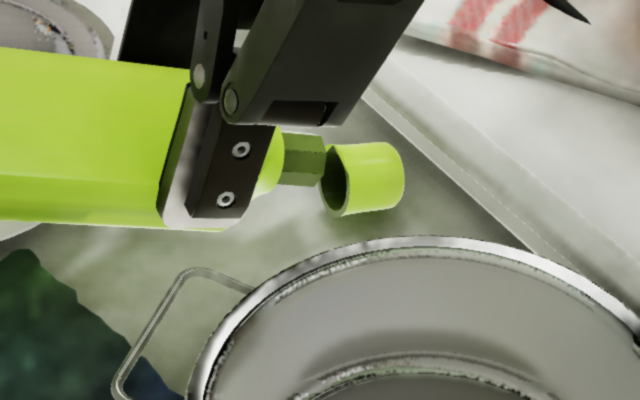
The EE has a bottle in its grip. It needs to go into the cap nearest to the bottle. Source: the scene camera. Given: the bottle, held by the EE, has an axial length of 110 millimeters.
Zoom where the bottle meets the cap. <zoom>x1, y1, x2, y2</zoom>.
<zoom>210, 40, 390, 220</zoom>
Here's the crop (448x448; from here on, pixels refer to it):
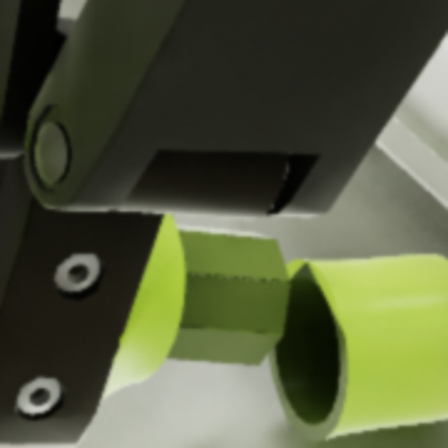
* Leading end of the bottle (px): (255, 298)
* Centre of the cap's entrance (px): (306, 350)
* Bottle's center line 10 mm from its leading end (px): (173, 291)
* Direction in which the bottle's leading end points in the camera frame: [0.86, 0.06, 0.51]
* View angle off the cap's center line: 65°
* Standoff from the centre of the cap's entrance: 4.3 mm
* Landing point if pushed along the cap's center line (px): (291, 295)
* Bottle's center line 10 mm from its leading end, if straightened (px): (169, 307)
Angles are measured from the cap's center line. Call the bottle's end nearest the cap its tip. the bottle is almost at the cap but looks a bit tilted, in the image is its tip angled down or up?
its tip is angled down.
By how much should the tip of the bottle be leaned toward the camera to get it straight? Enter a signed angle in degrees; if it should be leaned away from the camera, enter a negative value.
6°
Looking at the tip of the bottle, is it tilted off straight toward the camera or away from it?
Away
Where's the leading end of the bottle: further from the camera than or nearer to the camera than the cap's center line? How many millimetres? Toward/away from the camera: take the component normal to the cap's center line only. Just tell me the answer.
Further, 2.5 mm
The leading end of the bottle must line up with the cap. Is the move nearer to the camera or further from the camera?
Nearer
